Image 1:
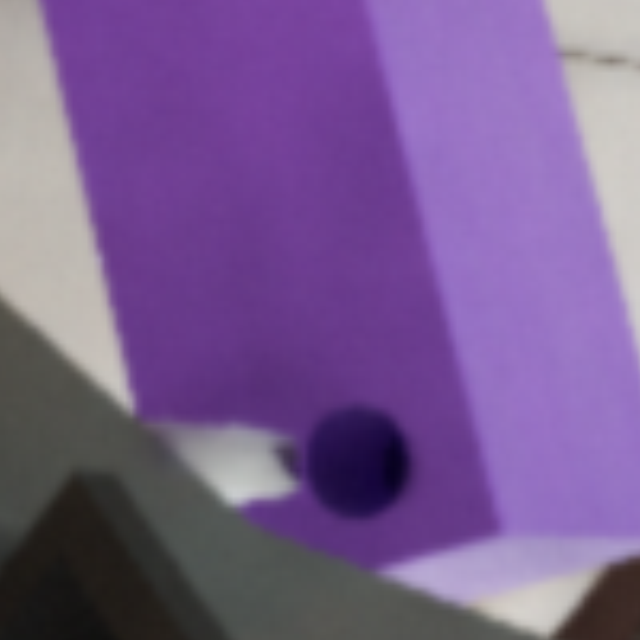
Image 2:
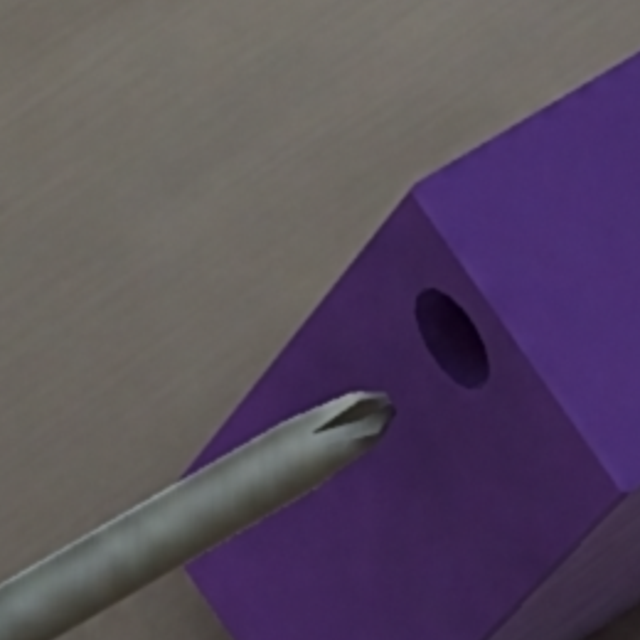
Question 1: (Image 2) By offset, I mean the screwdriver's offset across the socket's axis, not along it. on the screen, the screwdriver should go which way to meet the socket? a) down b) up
b

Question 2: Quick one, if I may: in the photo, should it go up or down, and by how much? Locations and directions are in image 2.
Up, 2 mm

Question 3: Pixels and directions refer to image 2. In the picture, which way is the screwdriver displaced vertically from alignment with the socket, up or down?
Down
